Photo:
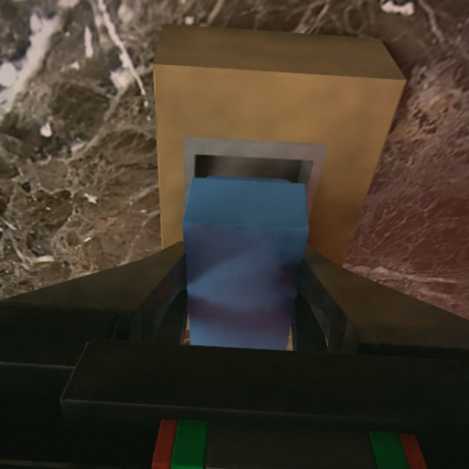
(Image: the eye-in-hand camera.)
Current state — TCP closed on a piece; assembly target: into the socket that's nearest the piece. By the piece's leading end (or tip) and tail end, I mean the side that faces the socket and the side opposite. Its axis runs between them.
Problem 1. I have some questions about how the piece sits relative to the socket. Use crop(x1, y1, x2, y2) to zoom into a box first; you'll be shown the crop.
crop(130, 90, 390, 350)
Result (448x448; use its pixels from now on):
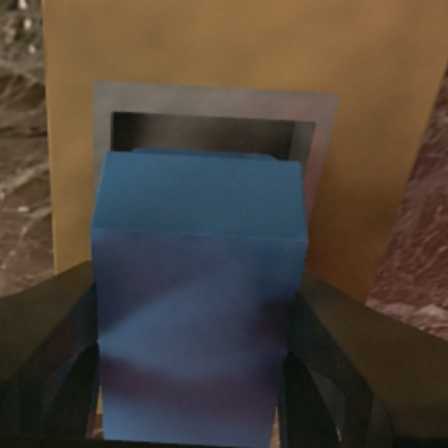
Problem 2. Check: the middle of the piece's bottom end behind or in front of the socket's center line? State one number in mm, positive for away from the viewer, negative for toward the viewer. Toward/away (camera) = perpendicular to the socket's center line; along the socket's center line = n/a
0.0
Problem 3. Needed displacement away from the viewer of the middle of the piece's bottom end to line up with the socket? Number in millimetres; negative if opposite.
0.0
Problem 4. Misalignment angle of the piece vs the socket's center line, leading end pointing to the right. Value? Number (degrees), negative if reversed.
4
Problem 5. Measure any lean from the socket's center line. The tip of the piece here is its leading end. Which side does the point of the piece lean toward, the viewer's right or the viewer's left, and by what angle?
The viewer's right, 4°
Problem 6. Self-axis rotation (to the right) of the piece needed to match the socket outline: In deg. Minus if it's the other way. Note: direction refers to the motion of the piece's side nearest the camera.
3
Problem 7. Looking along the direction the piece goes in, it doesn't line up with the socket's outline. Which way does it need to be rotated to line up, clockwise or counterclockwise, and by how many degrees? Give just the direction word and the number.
clockwise 3
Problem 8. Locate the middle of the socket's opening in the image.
(196, 259)
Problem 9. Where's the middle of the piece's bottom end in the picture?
(196, 273)
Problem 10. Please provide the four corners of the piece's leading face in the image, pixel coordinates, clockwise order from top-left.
(124, 144), (283, 153), (251, 371), (129, 364)
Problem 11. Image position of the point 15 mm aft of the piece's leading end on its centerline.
(192, 332)
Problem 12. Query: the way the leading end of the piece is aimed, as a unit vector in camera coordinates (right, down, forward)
[0.05, -0.69, 0.72]
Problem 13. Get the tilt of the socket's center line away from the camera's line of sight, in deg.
44
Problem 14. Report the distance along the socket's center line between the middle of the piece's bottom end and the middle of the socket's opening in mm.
3.7 mm
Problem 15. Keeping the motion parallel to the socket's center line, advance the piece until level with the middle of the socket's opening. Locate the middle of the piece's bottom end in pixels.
(195, 259)
